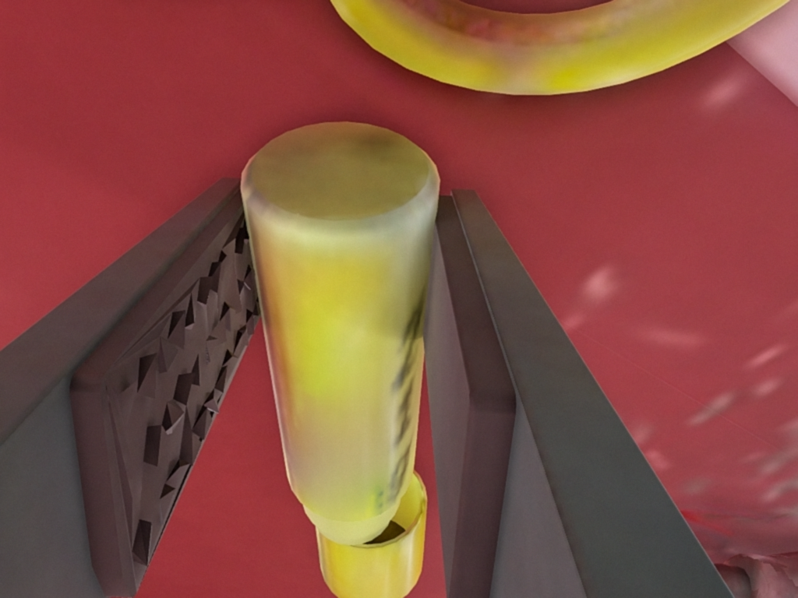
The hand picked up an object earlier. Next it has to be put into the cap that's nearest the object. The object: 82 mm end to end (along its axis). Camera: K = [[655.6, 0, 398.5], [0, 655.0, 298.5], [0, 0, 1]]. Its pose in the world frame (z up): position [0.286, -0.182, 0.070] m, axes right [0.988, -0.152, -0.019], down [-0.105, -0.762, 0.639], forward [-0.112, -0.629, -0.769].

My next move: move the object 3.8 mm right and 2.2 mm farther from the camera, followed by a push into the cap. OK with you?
No. Tilt the object's back end 5° farther from the camera, pivoting on its leading end. Then make that move, and push it straight in.
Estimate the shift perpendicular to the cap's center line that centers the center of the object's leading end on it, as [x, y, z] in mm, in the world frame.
[3.6, -0.6, -2.5]
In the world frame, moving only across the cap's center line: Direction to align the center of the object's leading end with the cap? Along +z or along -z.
-z
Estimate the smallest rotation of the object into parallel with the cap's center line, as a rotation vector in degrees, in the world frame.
[-4, 1, 1]
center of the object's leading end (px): (352, 505)
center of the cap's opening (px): (370, 498)
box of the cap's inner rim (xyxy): [320, 457, 419, 543]
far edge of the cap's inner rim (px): (368, 457)
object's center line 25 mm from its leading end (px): (349, 436)
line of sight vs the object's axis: 28°
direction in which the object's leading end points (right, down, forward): [-0.03, 0.72, 0.70]
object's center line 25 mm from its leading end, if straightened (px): (347, 428)
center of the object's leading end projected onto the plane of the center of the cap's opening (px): (352, 508)
